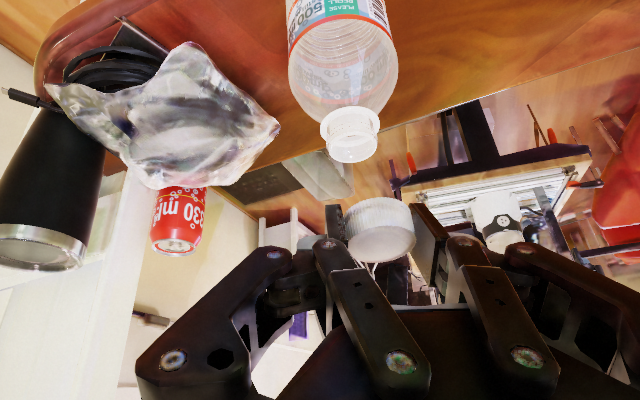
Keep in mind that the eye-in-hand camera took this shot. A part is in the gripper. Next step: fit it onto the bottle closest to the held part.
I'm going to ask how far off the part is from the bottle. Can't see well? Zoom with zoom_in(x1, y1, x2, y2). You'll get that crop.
zoom_in(280, 80, 510, 310)
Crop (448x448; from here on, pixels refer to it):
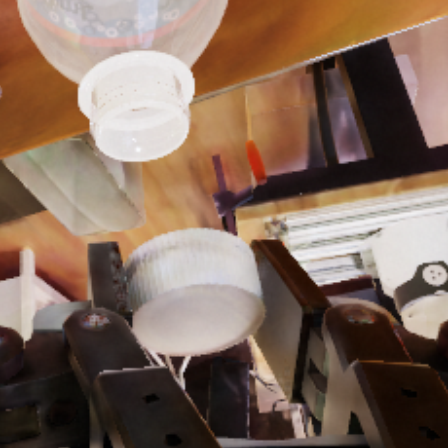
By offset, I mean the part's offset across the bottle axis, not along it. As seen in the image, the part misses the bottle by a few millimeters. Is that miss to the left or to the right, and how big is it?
To the right, 6.5 mm
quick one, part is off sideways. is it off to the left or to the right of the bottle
to the right
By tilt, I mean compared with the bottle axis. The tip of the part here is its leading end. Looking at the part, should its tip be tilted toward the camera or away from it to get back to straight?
toward
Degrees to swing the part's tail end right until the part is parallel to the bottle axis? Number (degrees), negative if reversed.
-1
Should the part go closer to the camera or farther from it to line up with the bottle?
Farther
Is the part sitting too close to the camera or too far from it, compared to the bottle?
Too close
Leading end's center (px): (187,269)
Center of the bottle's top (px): (141,134)
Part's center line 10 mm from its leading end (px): (193,305)
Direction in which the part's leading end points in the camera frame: [-0.05, -0.77, 0.64]
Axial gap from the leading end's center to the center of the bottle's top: 43.4 mm
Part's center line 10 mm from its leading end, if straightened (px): (193,309)
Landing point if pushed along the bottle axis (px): (164,118)
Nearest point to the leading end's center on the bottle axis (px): (160,282)
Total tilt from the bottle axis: 10°
